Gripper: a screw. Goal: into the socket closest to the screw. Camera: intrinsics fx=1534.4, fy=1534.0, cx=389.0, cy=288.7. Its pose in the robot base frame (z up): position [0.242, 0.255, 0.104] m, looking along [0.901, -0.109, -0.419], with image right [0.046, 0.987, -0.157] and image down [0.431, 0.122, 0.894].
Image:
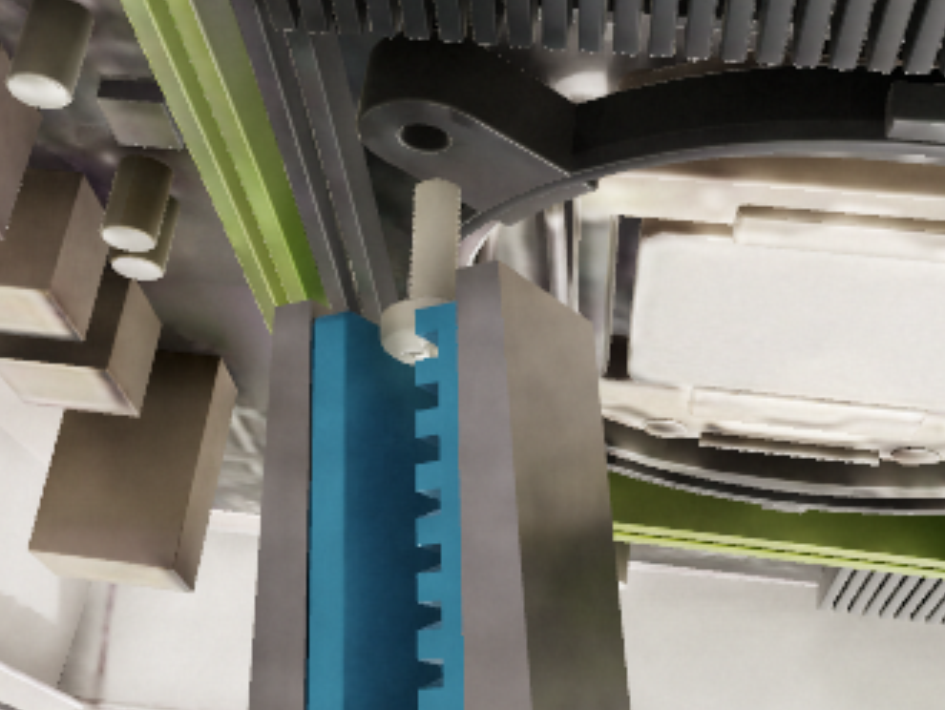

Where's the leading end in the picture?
(437, 186)
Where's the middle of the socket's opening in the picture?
(424, 139)
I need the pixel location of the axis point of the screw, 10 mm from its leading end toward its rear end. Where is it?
(433, 294)
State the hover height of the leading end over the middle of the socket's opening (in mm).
3.3
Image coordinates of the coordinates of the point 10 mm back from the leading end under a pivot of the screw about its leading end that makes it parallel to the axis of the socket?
(420, 292)
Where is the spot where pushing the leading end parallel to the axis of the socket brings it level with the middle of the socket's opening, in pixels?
(443, 152)
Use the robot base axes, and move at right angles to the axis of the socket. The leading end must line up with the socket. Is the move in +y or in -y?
-y
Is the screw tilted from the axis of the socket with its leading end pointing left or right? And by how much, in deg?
6 degrees left
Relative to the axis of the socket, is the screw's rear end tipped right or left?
Right
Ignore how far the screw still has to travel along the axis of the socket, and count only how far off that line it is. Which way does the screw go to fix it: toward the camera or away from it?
Toward the camera, 1.7 mm.
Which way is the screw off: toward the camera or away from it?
Away from the camera, 1.7 mm.
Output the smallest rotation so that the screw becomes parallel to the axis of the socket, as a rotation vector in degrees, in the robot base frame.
[6, -1, 0]
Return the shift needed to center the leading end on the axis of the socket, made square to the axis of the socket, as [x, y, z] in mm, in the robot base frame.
[-1.9, -1.6, 0.0]
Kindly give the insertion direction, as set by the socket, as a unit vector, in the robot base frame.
[0.00, 0.00, -1.00]
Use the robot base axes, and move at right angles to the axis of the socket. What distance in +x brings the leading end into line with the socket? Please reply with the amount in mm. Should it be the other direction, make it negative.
-1.9
